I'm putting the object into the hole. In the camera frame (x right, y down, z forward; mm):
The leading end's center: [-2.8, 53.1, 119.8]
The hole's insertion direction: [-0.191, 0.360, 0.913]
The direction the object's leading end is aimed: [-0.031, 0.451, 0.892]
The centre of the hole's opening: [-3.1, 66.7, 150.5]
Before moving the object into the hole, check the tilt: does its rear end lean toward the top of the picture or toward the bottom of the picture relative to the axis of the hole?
up
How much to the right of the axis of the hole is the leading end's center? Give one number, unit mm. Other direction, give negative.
-6.1
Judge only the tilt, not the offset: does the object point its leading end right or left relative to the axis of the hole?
right
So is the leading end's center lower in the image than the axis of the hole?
no
